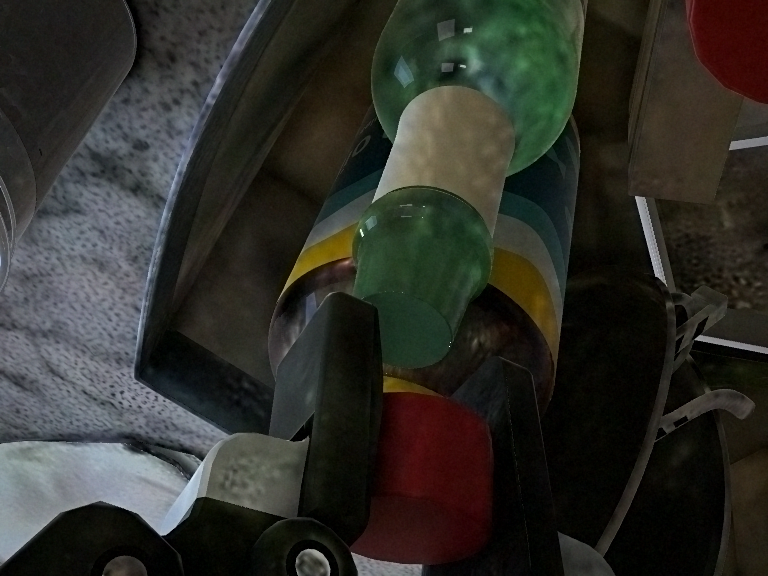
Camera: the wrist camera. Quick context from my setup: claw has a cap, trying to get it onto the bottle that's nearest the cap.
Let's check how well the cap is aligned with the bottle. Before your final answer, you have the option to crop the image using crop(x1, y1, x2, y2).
crop(180, 136, 620, 576)
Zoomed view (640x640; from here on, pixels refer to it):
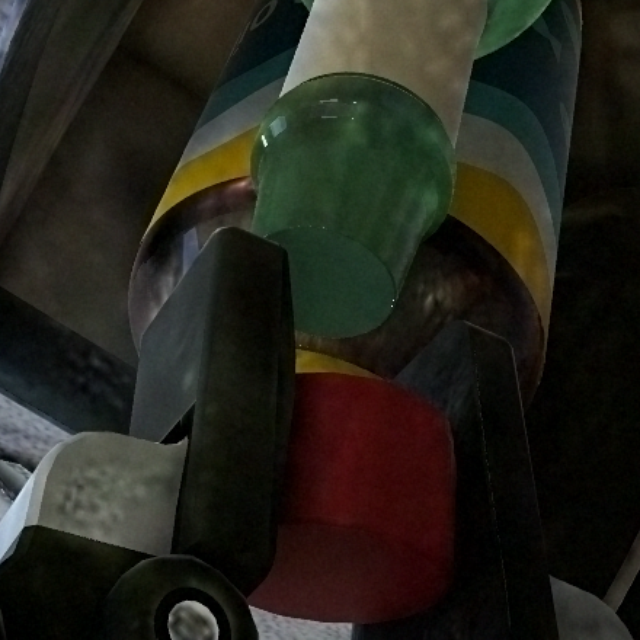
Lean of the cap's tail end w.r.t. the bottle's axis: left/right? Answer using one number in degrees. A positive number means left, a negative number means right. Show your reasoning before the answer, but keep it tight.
Leading end at (335, 433)
10 mm back along its center line: (326, 528)
If it were straight, that would be at (313, 518)
The difference has a component of 15.0 px right
At about 10.84 px/mm, that's 15.0 / 10.84 = 1.4 mm
Its tail end leans asin(1.4 / 10) = 8° that way, so its leading end points left
Final answer: -8
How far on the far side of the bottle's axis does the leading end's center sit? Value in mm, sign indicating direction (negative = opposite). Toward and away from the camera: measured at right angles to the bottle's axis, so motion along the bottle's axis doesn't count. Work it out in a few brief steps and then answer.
Leading end at (335, 433), bottle at (318, 285)
Gap along the axis ≈ 21.6 mm
Pushed straight on, it lands at (374, 279)
Its miss has a component of 20.1 px to the near side
Scale that way ≈ 6.2 px/mm
Offset = 20.1 / 6.2 = 3.2 mm
Final answer: -3.2
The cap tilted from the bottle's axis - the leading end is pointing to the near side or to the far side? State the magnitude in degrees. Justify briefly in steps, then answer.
Leading end at (335, 433)
10 mm back along its center line: (326, 528)
If it were straight, that would be at (313, 518)
The difference has a component of 8.3 px to the far side
At about 6.01 px/mm, that's 8.3 / 6.01 = 1.4 mm
Its tail end leans asin(1.4 / 10) = 8° that way, so its leading end points to the near side
Final answer: 8° to the near side
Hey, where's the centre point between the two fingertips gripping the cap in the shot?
(326, 330)
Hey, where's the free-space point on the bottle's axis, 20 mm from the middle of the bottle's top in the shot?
(277, 423)
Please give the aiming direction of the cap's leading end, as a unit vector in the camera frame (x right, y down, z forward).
[0.11, -0.78, 0.61]
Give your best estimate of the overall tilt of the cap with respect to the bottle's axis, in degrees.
11
